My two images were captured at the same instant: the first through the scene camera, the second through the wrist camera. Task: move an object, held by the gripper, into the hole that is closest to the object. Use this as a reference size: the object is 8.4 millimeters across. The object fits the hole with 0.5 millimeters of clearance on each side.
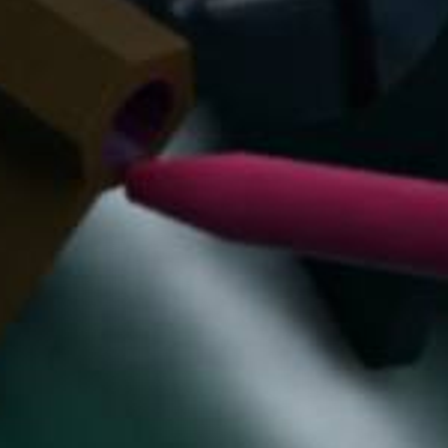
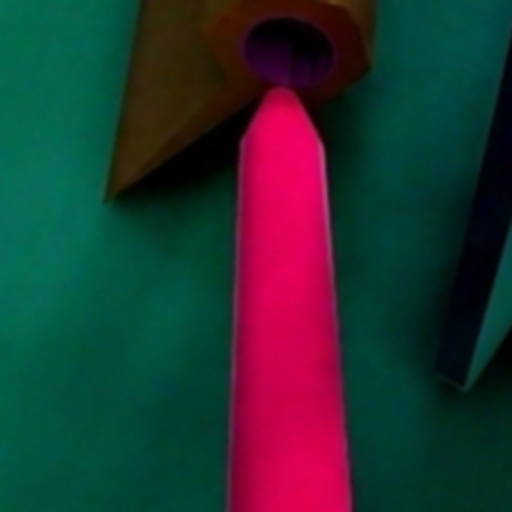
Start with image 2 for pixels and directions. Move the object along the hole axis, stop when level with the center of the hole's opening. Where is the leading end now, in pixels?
(282, 92)
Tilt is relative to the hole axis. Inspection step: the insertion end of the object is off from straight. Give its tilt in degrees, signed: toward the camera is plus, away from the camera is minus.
-24°
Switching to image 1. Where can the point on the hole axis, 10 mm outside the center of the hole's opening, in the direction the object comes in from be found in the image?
(218, 176)
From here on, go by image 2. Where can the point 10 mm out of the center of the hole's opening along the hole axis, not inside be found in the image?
(280, 128)
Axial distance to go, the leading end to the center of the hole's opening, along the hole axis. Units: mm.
1.7 mm
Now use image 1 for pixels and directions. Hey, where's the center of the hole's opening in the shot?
(138, 122)
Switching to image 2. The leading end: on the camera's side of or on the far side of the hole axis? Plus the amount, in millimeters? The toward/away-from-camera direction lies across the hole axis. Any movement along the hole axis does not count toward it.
Far side, 5.8 mm
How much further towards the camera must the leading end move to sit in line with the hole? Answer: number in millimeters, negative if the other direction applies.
+5.8
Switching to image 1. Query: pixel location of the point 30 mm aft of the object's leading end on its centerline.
(402, 224)
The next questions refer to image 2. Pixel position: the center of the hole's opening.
(289, 52)
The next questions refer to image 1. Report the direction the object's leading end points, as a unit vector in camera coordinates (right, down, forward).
[-0.87, -0.12, 0.48]
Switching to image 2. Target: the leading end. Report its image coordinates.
(280, 105)
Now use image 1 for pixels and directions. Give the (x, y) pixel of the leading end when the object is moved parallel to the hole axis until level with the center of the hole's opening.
(123, 173)
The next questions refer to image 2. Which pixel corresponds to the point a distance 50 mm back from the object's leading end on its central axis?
(286, 387)
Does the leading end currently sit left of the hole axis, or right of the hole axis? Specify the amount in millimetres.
Left, 0.3 mm
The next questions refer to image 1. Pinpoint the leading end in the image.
(136, 182)
